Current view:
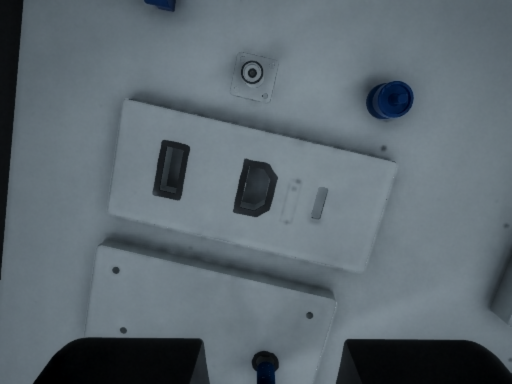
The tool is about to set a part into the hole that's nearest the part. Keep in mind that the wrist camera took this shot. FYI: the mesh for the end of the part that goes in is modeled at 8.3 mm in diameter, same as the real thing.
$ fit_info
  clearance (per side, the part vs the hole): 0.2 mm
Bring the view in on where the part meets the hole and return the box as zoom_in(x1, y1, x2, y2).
zoom_in(210, 284, 310, 384)
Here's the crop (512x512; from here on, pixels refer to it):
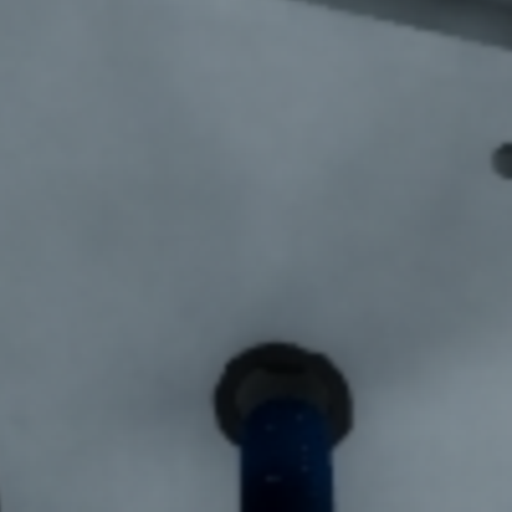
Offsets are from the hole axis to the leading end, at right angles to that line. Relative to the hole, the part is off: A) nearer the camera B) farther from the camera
B
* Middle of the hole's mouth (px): (282, 404)
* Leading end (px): (284, 432)
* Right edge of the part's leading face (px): (330, 433)
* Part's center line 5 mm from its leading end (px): (285, 470)
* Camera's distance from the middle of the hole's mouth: 18.1 cm
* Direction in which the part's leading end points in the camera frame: [0.02, -0.18, 0.98]
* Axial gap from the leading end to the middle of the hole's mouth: 1.2 mm
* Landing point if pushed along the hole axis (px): (284, 423)
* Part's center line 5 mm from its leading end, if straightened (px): (283, 471)
